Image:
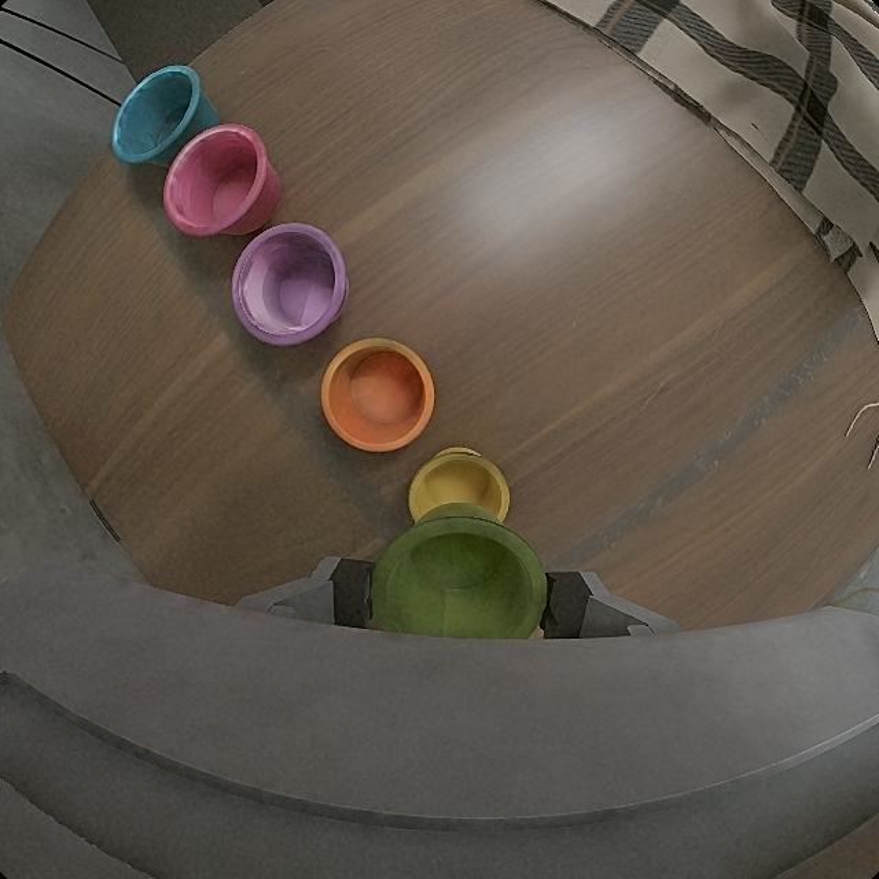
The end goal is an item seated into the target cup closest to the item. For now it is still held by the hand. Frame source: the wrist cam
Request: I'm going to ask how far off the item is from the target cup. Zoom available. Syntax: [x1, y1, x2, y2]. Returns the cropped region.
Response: [320, 320, 630, 630]
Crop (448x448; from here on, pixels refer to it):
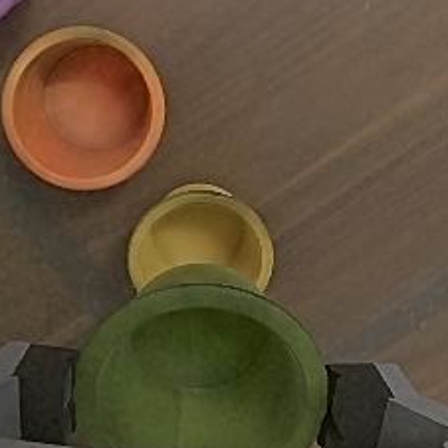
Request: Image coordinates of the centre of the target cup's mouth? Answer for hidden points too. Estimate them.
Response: (200, 262)
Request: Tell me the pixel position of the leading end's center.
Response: (200, 330)
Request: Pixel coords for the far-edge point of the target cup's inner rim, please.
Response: (202, 317)
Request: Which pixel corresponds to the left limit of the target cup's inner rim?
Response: (138, 264)
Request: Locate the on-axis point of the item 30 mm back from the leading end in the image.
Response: (200, 387)
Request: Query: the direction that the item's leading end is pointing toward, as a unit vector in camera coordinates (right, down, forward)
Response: [0.04, -0.15, 0.99]
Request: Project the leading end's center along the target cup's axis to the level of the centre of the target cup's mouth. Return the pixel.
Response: (197, 225)
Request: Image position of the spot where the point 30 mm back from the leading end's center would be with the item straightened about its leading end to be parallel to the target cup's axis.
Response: (202, 399)
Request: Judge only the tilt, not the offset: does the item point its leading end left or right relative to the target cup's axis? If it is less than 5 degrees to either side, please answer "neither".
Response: neither
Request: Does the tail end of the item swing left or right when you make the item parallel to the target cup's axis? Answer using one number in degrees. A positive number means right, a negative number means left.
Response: 0.6
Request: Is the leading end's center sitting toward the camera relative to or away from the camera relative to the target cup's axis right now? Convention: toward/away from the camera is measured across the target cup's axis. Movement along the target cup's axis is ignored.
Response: Toward
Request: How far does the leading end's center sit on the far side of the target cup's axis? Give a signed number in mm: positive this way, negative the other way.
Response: -15
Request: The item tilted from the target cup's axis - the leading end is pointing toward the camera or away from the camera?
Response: Away
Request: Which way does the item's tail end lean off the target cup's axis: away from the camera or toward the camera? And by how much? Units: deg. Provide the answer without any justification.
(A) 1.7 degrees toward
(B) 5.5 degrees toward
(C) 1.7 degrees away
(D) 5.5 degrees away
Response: B
